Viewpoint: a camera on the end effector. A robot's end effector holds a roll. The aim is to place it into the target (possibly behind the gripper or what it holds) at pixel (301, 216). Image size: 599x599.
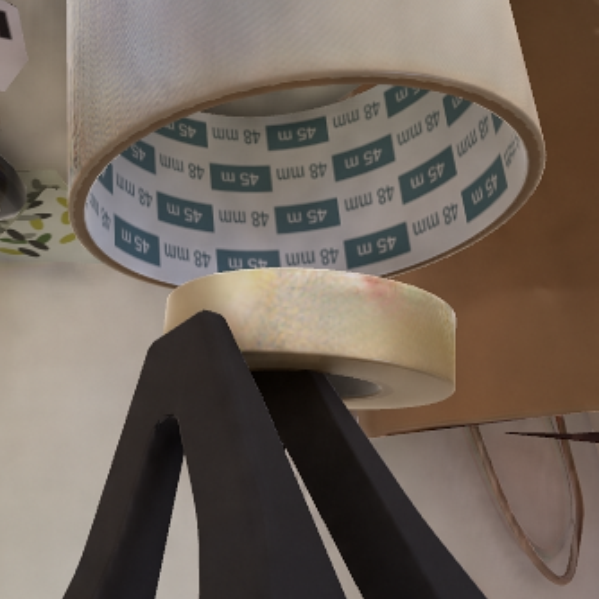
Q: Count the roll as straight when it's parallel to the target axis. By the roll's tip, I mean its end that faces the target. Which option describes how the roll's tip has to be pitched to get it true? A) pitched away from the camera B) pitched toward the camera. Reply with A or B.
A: A

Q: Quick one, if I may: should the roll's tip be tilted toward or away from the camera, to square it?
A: Away

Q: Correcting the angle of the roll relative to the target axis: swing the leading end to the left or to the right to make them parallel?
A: left

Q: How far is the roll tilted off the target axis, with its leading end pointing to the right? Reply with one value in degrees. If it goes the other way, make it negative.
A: +10
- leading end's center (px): (307, 313)
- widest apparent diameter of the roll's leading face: 288 px
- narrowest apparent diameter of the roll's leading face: 77 px
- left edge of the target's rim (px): (95, 243)
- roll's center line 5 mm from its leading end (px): (306, 342)
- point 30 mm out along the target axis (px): (321, 381)
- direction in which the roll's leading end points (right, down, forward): [0.09, -0.96, 0.27]
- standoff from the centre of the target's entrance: 18.6 mm
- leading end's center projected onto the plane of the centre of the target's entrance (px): (296, 213)
